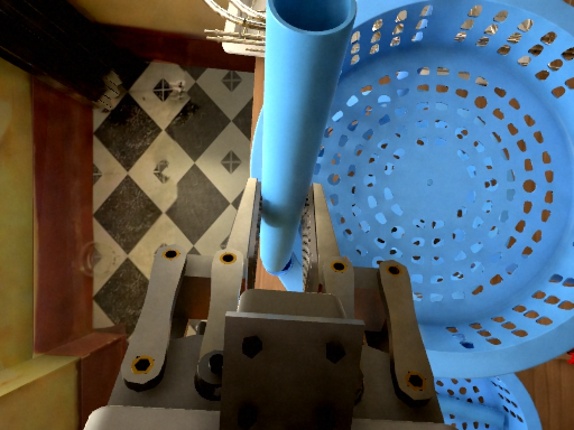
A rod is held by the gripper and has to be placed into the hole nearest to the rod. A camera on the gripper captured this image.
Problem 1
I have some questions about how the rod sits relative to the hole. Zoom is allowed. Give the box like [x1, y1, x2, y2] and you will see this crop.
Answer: [200, 200, 320, 320]
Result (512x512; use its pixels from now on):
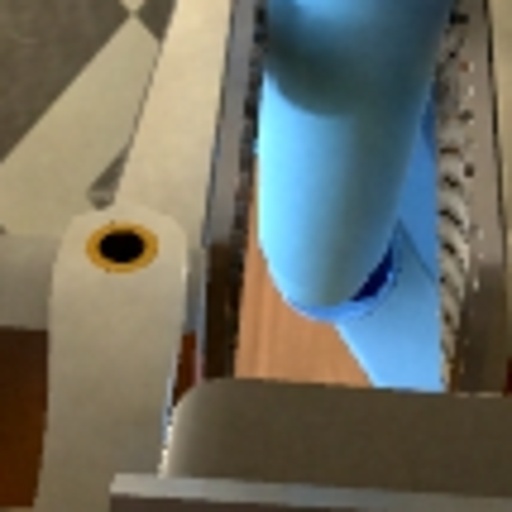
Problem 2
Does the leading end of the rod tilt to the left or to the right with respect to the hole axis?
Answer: Left
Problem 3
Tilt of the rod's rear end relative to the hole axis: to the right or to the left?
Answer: Right
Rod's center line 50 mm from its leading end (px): (334, 159)
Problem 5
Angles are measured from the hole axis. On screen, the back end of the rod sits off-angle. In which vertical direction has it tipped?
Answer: Up
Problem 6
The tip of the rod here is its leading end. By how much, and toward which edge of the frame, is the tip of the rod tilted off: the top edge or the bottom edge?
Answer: 20° toward the bottom edge
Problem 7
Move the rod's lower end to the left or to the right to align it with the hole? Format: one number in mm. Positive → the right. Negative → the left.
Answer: 2.2
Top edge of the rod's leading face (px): (319, 211)
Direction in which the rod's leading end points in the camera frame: [-0.07, 0.39, 0.92]
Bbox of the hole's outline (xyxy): [279, 199, 392, 313]
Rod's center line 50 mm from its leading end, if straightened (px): (278, 279)
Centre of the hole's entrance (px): (336, 256)
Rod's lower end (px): (319, 259)
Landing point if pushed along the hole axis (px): (323, 258)
